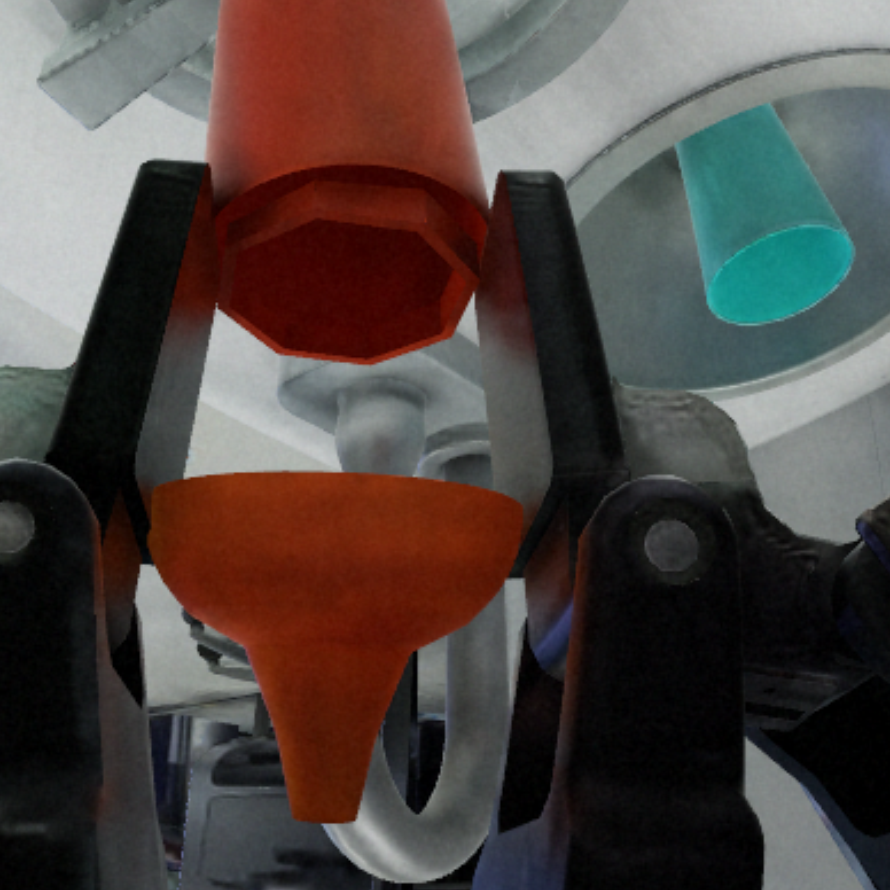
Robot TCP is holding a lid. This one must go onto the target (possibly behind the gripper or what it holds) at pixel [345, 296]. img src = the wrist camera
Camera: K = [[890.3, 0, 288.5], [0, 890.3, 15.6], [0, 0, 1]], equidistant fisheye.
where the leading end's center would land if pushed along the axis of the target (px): [344, 295]
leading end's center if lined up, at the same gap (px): [335, 517]
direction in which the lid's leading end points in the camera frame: [0.09, -0.70, 0.71]
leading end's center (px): [333, 516]
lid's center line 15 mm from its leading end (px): [321, 671]
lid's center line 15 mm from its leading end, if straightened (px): [324, 668]
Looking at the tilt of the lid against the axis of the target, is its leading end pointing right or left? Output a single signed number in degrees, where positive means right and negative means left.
1
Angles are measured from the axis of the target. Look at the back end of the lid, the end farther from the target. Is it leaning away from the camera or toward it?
Away
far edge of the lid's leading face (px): [332, 551]
